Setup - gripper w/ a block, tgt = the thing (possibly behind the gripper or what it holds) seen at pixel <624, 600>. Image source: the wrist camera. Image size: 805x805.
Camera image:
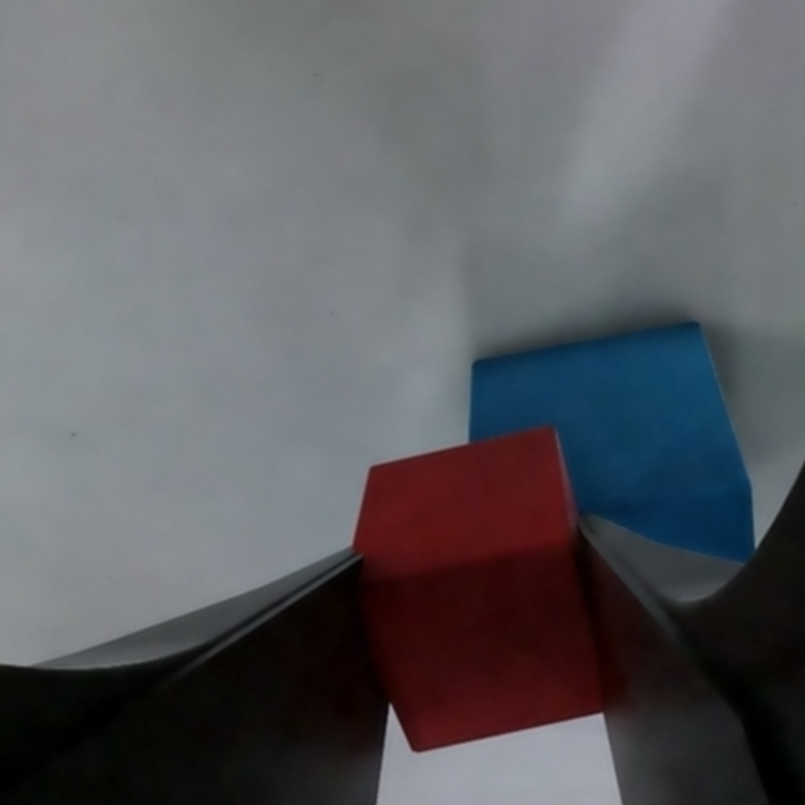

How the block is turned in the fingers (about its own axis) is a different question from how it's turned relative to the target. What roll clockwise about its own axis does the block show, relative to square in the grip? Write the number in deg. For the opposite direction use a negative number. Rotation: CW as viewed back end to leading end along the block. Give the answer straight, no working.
-9
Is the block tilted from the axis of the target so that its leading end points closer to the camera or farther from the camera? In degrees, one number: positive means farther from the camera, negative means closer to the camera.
11
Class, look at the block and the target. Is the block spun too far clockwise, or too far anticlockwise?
anticlockwise
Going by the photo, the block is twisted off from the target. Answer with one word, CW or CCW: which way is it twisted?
CCW
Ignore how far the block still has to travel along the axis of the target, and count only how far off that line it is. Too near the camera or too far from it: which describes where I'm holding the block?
Too near the camera.
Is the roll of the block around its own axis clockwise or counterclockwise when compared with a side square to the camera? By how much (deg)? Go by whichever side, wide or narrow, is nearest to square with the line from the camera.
15 degrees counterclockwise
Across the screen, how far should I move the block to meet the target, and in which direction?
22.4 mm to the right
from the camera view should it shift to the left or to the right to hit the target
to the right
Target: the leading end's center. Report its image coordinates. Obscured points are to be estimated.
(486, 521)
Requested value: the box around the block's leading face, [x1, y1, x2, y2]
[367, 421, 594, 612]
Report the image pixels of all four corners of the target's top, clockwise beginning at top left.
(460, 533), (753, 485), (763, 656), (520, 693)
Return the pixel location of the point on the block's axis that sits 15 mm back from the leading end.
(485, 586)
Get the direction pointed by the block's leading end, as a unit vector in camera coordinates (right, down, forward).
[-0.07, -0.45, 0.89]
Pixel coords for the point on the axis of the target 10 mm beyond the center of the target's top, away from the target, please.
(630, 646)
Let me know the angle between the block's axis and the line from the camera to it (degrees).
36
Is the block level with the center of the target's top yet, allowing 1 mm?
No
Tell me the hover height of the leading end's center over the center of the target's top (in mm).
7.0
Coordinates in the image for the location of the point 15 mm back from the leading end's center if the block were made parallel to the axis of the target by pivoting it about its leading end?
(485, 600)
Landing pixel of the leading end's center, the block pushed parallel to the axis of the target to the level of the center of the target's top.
(486, 490)
